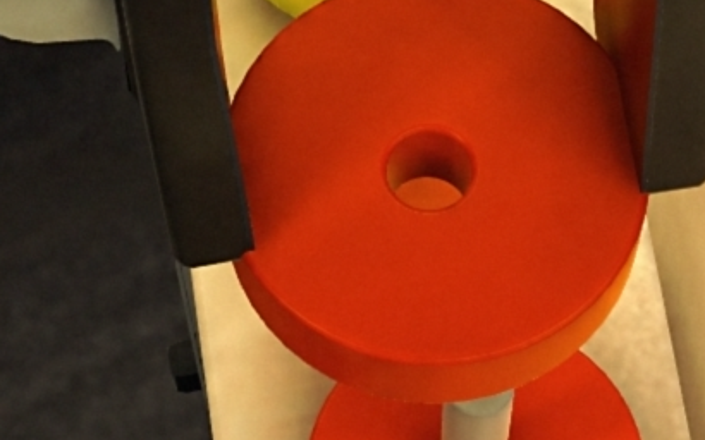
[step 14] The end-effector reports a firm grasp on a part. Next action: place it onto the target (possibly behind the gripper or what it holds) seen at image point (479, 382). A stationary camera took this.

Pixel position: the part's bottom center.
(432, 210)

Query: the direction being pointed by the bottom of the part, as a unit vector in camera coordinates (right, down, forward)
[0.01, 0.35, 0.94]

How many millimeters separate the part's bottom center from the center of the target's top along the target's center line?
24.5 mm

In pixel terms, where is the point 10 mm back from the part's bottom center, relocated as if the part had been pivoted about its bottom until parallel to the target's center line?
(433, 164)

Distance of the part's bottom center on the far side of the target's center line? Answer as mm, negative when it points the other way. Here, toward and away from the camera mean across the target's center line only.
7.3

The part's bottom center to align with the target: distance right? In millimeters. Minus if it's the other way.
5.4

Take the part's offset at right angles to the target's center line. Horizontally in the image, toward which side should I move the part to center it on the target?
The right.

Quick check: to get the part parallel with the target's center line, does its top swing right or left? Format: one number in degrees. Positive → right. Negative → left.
0
